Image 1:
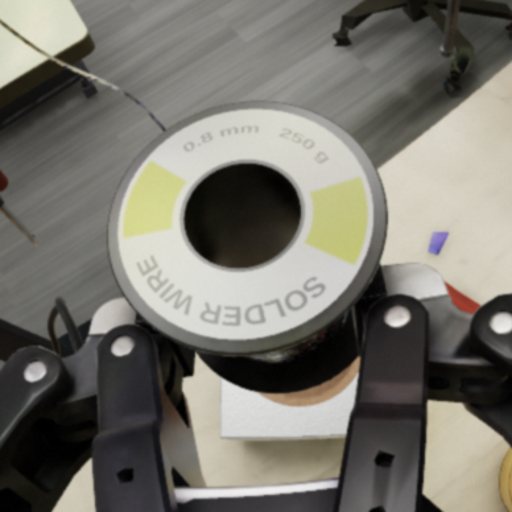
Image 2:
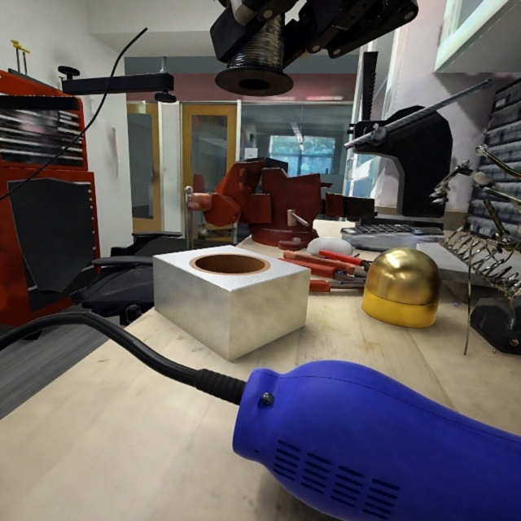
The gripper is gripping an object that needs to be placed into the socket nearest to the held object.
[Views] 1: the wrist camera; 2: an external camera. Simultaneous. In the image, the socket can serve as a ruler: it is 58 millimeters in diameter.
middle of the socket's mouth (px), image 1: (299, 343)
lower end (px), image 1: (279, 298)
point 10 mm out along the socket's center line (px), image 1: (297, 339)
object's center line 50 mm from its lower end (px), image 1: (249, 224)
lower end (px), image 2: (254, 84)
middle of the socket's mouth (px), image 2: (230, 263)
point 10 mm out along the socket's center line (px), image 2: (230, 251)
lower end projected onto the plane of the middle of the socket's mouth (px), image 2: (245, 265)
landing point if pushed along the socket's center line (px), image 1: (312, 365)
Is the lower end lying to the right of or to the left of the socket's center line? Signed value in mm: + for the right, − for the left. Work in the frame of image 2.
12.6
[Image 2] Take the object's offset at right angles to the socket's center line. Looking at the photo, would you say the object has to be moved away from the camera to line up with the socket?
Yes
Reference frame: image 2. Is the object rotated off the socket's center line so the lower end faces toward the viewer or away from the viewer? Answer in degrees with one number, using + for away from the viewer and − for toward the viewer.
-2
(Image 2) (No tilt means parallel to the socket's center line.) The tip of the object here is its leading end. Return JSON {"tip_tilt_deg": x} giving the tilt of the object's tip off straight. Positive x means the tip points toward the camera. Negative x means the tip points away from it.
{"tip_tilt_deg": 2}
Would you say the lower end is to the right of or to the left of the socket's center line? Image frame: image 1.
right
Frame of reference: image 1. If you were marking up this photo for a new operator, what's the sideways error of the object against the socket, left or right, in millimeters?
Right, 6.0 mm
